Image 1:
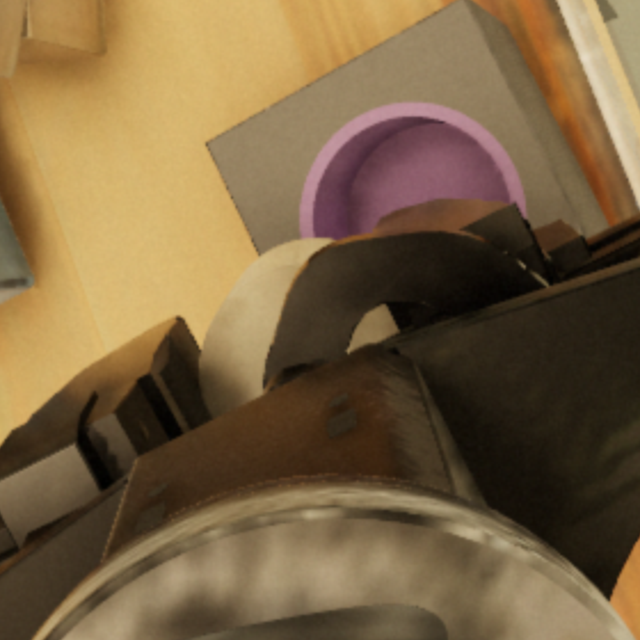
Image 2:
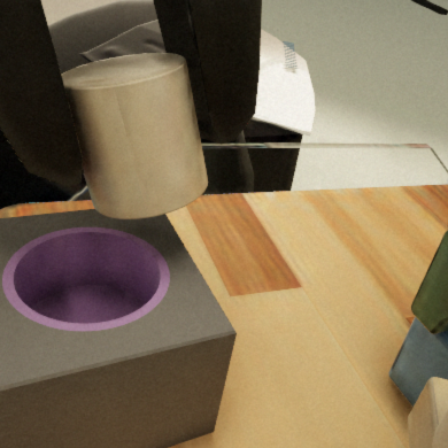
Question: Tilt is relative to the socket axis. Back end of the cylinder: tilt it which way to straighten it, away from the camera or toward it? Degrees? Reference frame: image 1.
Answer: Away from the camera, 16°

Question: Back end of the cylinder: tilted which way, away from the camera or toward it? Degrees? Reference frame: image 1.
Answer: Toward the camera, 16°

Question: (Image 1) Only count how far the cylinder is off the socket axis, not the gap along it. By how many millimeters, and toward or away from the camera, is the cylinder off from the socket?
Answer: 13.5 mm away from the camera.

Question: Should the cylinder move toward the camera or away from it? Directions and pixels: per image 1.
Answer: toward

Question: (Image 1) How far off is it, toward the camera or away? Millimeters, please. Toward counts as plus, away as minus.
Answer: -13.5 mm

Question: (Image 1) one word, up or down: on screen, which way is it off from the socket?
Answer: down

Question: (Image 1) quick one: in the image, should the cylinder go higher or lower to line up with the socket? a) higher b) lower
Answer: a

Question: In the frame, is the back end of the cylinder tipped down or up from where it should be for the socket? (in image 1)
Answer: down

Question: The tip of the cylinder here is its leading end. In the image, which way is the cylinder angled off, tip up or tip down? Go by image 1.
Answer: Tip up
